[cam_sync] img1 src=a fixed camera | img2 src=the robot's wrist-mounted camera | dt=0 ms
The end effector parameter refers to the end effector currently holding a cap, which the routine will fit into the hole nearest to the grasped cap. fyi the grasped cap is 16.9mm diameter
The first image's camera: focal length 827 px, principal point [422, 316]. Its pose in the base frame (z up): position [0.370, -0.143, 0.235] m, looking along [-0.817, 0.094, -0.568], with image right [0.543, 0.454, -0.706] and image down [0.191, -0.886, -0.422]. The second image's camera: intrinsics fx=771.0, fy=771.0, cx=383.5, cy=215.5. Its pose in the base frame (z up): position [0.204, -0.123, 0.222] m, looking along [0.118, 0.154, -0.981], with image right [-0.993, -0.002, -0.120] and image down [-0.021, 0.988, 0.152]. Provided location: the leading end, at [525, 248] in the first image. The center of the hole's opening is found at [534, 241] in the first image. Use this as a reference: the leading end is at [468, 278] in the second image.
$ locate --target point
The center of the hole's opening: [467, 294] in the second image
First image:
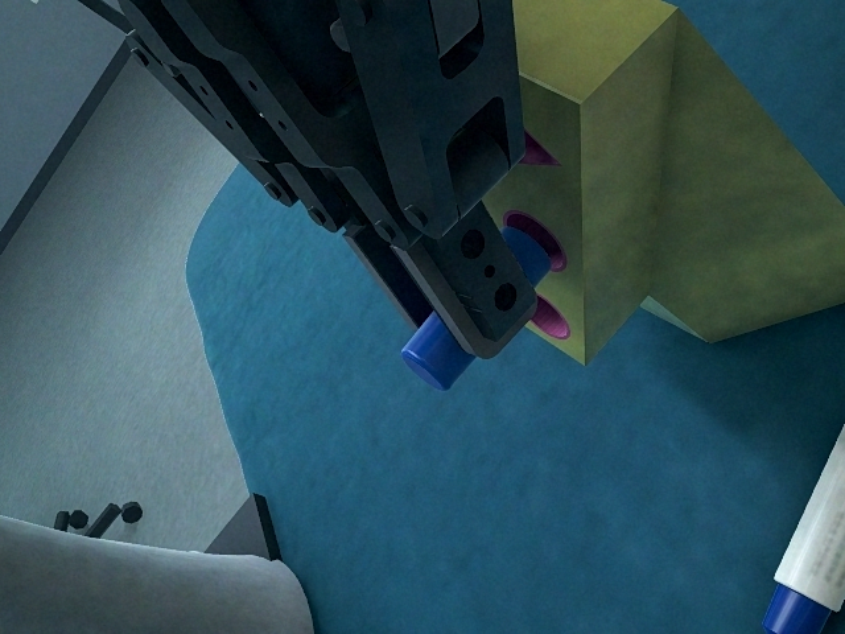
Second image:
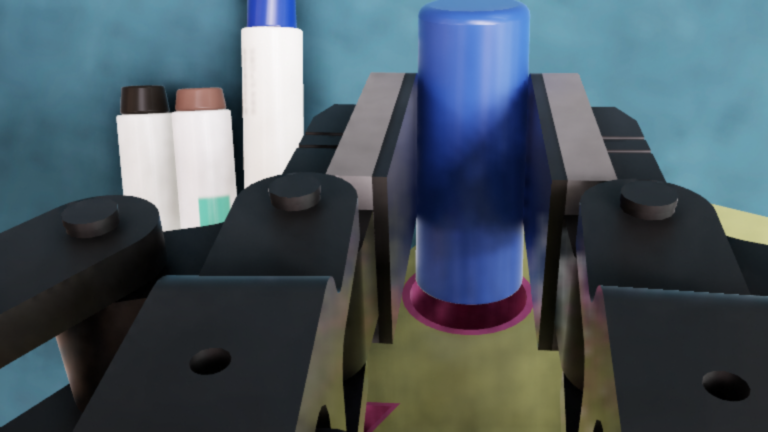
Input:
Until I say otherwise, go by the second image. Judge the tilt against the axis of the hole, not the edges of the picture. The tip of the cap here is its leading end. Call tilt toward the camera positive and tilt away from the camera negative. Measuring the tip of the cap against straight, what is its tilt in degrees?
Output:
+5°
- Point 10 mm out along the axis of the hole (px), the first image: [509, 267]
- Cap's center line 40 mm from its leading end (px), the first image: [429, 364]
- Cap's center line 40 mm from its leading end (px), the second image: [473, 25]
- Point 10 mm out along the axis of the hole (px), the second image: [468, 241]
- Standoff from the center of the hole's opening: 3.3 mm
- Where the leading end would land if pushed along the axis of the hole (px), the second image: [468, 295]
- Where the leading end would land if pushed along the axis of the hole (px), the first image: [533, 240]
